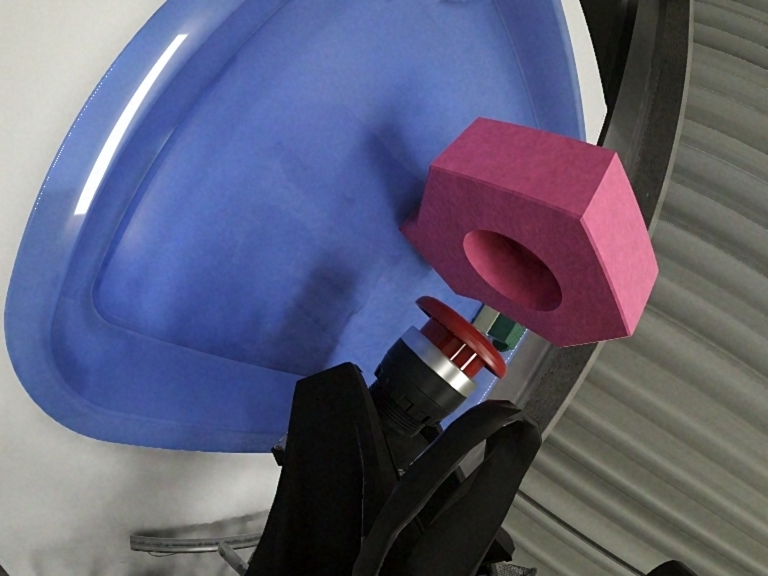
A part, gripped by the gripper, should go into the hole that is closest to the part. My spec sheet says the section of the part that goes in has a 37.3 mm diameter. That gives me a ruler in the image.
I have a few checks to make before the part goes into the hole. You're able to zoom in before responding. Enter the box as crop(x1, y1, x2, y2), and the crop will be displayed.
crop(300, 150, 680, 530)
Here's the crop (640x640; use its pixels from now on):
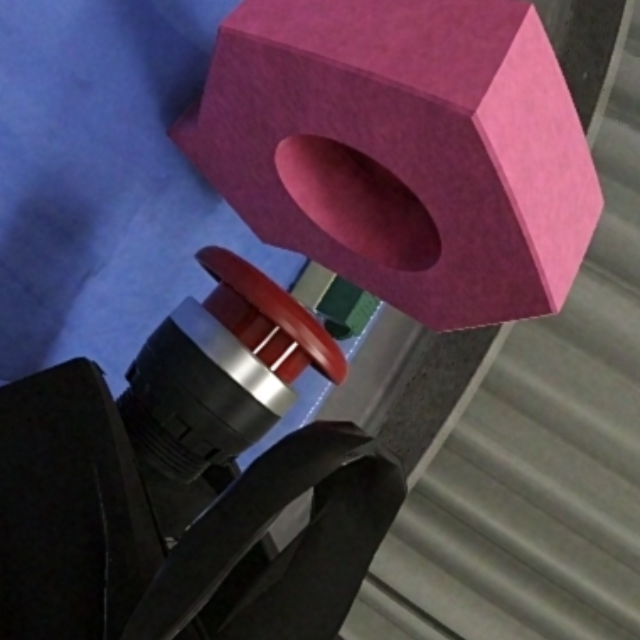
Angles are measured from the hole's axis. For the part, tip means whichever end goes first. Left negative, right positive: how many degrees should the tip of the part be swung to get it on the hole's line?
-4°
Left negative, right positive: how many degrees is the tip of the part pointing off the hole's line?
4°
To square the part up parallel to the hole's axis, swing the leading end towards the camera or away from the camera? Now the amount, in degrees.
9° away
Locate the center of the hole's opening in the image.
(355, 207)
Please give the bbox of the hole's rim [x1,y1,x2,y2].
[275, 134, 441, 272]
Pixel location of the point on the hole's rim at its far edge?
(333, 237)
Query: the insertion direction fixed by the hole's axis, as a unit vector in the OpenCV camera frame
[0.65, -0.74, 0.18]
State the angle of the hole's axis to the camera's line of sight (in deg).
64
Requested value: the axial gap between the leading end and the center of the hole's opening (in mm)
23.3
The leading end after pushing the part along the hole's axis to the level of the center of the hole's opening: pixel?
(354, 207)
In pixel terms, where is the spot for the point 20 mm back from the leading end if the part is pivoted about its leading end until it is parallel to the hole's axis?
(221, 380)
